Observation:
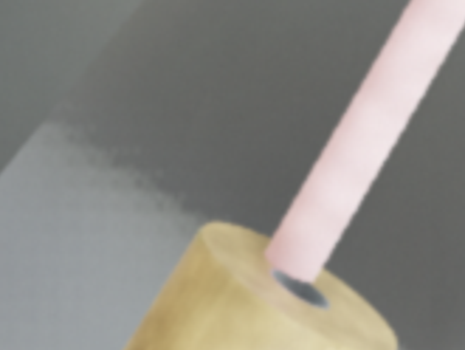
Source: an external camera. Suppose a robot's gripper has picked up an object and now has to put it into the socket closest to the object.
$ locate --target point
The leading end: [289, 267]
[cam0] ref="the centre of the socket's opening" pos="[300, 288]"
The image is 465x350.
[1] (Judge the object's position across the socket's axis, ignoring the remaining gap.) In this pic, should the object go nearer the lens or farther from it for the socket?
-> Nearer
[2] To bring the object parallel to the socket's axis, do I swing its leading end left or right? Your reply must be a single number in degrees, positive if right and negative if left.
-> -2
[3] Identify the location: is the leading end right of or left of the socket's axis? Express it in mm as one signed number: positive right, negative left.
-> -2.2
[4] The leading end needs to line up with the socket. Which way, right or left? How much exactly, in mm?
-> 2.2 mm right
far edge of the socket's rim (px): [304, 281]
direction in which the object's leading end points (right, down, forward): [-0.50, 0.83, 0.23]
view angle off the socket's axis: 75°
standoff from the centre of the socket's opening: 0.6 mm
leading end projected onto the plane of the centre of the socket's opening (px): [285, 272]
